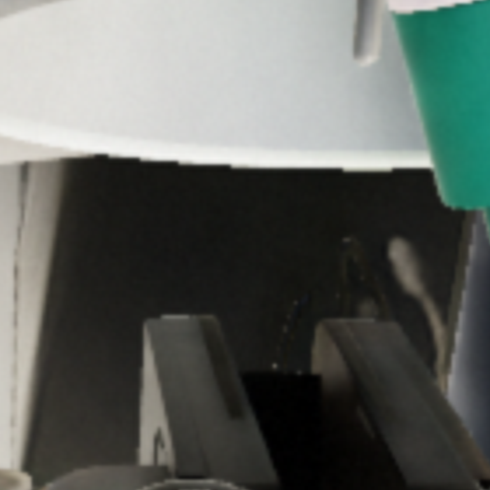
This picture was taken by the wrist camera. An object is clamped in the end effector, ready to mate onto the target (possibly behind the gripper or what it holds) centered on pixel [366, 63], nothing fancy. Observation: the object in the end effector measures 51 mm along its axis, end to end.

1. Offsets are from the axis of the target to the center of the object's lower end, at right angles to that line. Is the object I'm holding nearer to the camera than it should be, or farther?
It's nearer than it should be.
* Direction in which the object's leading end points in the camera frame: [0.01, -1.00, 0.10]
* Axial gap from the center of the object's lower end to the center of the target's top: 30.8 mm
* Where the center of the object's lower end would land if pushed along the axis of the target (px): [263, 59]
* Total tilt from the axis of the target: 0.8 degrees
